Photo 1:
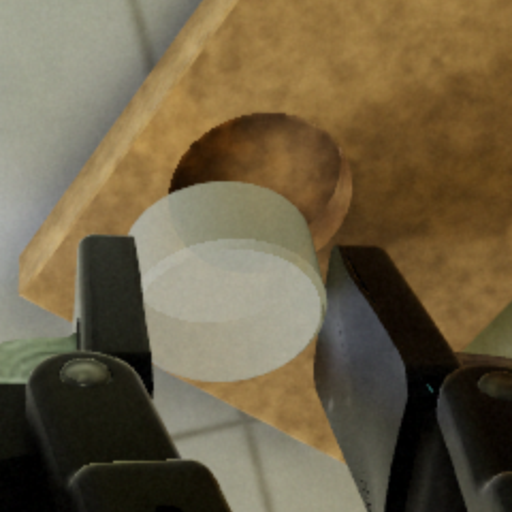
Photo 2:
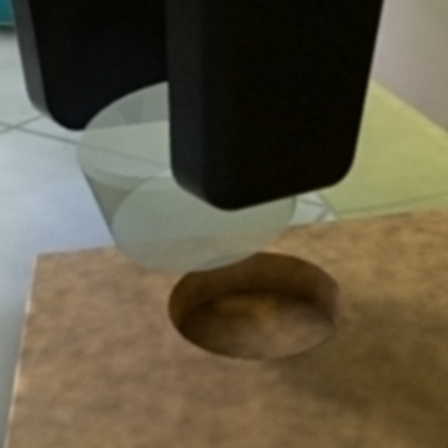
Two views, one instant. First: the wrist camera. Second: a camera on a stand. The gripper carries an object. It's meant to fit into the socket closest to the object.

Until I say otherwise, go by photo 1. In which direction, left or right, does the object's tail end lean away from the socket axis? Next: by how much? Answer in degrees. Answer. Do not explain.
3 deg left
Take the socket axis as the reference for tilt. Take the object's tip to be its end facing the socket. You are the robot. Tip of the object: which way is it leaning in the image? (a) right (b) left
a
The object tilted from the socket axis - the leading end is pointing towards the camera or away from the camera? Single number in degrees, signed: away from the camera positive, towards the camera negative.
-10
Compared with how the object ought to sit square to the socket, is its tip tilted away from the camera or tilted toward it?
Toward it
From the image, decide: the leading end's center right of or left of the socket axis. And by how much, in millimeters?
8 mm left
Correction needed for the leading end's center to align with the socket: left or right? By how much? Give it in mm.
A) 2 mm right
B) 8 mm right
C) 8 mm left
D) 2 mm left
B
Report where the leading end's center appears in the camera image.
[216, 255]
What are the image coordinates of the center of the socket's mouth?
[259, 196]
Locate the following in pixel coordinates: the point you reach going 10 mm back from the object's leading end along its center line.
[224, 303]
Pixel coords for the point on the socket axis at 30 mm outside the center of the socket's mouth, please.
[296, 305]
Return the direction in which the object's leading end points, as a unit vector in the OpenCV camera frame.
[0.01, -0.65, 0.76]
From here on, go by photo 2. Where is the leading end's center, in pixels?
[203, 209]
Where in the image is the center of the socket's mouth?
[256, 299]
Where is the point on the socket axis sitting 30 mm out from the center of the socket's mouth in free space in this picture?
[250, 93]
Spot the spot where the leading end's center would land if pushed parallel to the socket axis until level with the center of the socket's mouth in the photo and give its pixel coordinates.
[211, 284]
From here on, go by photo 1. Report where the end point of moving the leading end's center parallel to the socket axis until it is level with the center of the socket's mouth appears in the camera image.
[205, 210]
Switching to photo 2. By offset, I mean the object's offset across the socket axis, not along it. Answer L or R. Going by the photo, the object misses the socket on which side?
L
